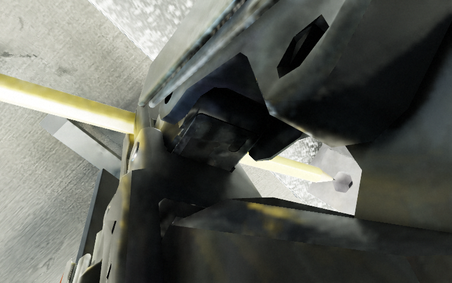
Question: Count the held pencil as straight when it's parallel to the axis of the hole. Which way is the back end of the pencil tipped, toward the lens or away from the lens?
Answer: Away from the lens
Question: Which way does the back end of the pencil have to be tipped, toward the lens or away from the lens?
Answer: Toward the lens
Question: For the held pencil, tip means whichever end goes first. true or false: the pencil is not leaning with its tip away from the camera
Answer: true
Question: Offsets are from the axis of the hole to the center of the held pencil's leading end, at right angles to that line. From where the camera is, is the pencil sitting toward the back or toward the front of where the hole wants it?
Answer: back
